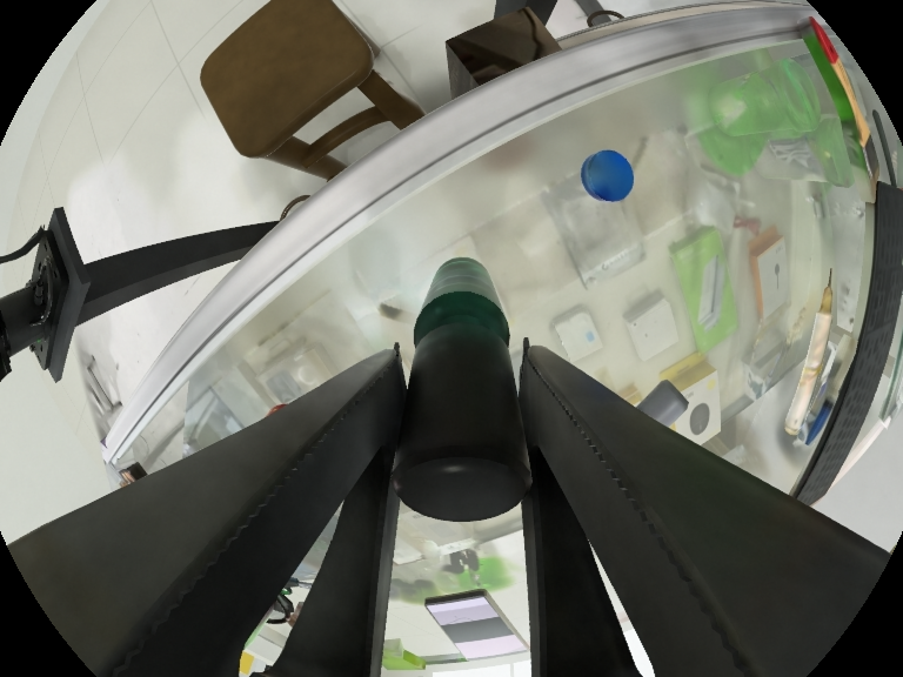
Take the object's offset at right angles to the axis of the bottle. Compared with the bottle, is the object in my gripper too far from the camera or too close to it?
It's too close to the camera.
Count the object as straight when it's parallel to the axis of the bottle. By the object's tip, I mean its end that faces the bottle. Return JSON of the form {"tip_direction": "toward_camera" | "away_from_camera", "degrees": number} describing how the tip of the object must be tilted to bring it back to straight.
{"tip_direction": "away_from_camera", "degrees": 11}
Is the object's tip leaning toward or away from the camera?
It's leaning toward the camera.
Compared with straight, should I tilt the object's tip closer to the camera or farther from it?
Farther from the camera.
